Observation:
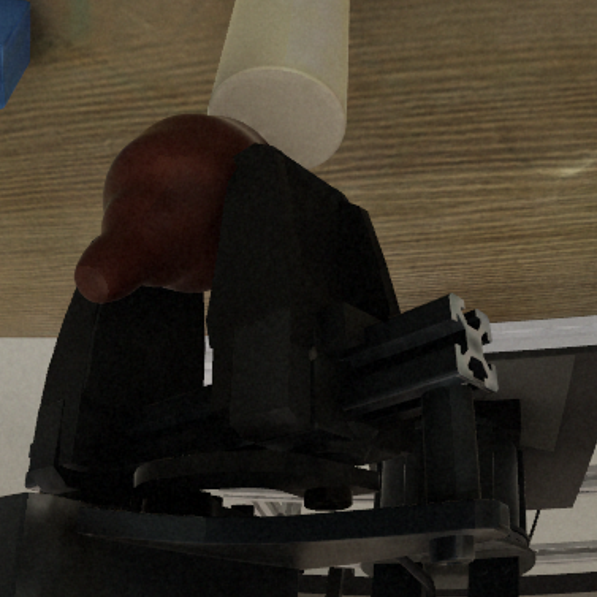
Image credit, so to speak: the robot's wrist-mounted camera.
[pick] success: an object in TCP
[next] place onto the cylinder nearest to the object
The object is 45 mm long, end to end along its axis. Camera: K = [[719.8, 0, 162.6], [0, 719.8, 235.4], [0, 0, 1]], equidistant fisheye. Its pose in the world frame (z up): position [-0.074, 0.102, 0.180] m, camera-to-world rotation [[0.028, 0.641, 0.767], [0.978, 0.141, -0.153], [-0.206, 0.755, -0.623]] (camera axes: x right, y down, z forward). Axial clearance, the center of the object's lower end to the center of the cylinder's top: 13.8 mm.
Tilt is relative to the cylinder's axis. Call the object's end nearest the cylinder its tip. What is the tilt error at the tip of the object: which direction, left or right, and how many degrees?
Right, 21.2°

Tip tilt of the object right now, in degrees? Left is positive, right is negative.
-21.2°
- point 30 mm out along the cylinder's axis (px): (259, 233)
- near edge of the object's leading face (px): (241, 119)

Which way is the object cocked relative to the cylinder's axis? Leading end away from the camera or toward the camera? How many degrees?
away, 16.9°

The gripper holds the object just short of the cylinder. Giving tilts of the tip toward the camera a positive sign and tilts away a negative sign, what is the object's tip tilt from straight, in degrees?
-16.9°
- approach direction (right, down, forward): [0.21, -0.75, 0.62]

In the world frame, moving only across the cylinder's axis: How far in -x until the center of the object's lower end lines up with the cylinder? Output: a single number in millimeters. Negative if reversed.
2.8

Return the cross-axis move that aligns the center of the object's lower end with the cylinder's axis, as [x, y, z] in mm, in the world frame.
[-2.8, 8.6, 0.0]

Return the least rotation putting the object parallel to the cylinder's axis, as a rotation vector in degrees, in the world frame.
[-20, 18, 0]

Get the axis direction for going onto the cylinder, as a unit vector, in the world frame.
[0.00, 0.00, -1.00]
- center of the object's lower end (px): (225, 175)
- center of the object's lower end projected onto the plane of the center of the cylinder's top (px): (235, 130)
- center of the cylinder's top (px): (275, 125)
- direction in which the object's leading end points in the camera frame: [0.53, -0.44, 0.73]
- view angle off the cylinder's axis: 41.0°

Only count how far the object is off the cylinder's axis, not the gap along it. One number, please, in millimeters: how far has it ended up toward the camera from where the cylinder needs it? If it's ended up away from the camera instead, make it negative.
-3.4 mm
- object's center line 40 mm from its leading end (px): (108, 270)
